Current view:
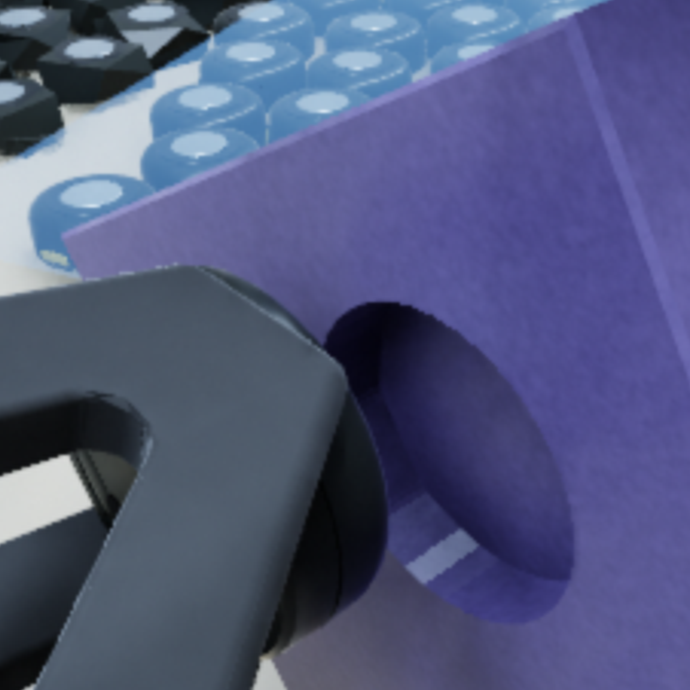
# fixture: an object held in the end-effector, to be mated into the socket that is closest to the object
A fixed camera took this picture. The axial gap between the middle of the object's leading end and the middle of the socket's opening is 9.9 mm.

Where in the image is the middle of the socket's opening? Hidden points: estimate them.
[436, 470]
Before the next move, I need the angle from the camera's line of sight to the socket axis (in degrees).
58 degrees
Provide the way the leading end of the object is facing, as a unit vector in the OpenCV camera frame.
[0.67, -0.46, 0.58]
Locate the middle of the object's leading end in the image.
[293, 421]
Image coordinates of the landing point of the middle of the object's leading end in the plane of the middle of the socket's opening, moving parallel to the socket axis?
[384, 370]
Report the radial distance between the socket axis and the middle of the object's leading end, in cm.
0.95 cm
